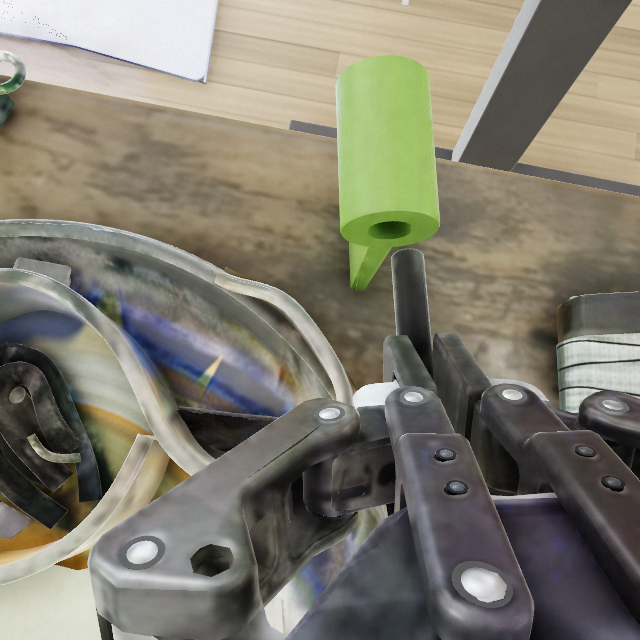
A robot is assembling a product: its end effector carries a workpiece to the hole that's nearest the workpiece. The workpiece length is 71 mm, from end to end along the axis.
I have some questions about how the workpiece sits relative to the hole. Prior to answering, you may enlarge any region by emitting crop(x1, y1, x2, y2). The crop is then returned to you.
crop(340, 190, 530, 380)
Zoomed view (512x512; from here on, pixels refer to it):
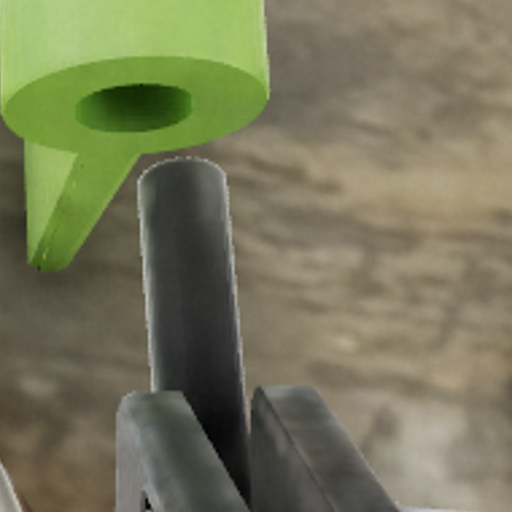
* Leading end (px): (180, 169)
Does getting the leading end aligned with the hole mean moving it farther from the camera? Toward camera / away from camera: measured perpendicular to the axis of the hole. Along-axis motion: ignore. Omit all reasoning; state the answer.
Yes
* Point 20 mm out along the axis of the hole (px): (143, 273)
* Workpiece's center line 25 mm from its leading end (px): (197, 381)
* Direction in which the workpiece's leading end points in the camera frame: [-0.04, -0.97, 0.26]
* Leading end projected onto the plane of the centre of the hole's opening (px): (176, 97)
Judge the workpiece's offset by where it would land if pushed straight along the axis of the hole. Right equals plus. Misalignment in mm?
5 mm
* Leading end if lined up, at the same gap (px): (138, 180)
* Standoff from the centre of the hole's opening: 9 mm
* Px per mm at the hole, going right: 8.6
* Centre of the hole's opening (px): (134, 109)
